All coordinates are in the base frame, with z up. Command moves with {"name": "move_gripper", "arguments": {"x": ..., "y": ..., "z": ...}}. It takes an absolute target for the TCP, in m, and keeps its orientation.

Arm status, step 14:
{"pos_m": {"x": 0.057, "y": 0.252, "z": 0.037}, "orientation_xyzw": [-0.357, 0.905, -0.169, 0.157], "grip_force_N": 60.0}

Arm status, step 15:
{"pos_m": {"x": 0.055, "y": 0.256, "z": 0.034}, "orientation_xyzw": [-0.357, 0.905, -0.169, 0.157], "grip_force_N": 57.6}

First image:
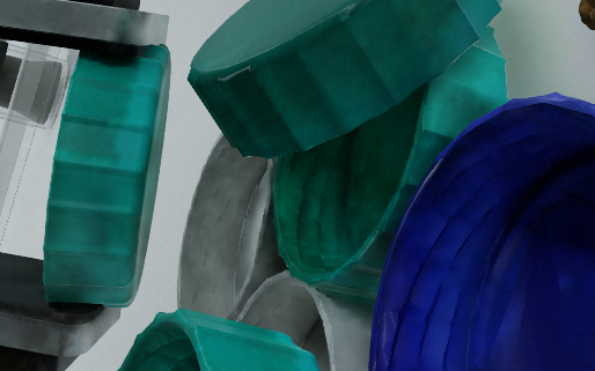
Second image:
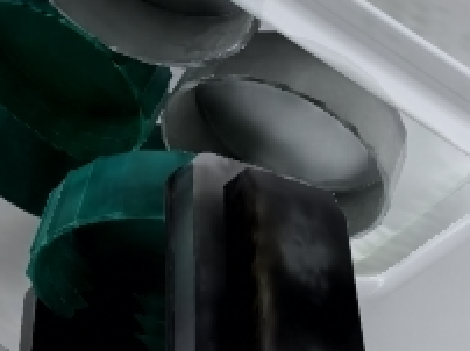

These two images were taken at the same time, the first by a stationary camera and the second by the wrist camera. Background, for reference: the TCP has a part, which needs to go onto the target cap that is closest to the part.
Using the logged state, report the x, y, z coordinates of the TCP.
{"x": 0.055, "y": 0.256, "z": 0.034}

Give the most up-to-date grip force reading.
57.6 N

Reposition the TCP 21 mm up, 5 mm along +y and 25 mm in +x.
{"name": "move_gripper", "arguments": {"x": 0.080, "y": 0.261, "z": 0.055}}

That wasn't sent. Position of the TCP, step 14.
{"x": 0.057, "y": 0.252, "z": 0.037}
